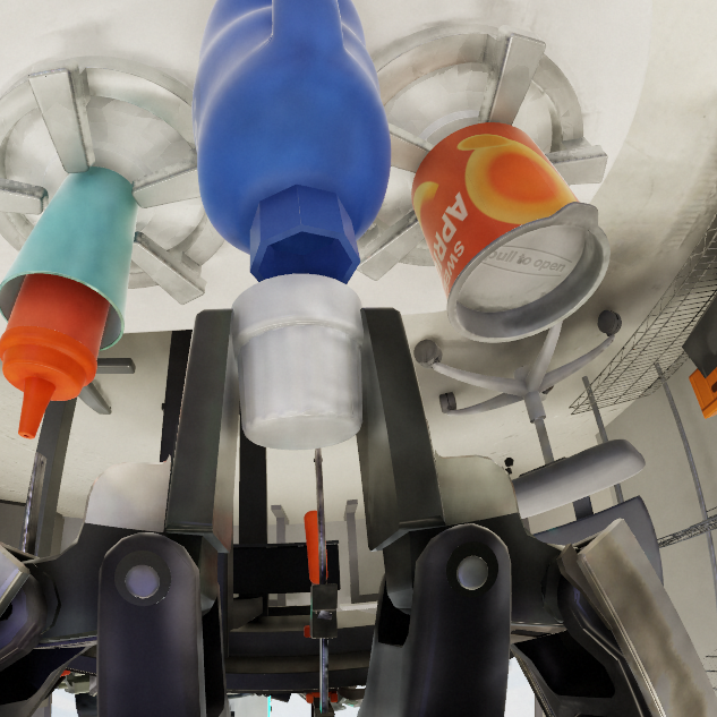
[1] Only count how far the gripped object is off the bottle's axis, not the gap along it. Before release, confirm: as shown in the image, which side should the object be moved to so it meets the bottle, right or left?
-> Right

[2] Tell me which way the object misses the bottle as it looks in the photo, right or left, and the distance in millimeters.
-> Left, 2.5 millimeters

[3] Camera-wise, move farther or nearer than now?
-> Nearer

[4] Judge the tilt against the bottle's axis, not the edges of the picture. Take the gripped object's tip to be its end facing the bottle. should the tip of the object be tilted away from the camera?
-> yes

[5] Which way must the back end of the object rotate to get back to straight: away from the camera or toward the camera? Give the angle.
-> Toward the camera, 2°

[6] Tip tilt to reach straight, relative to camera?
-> 2° away from the camera.
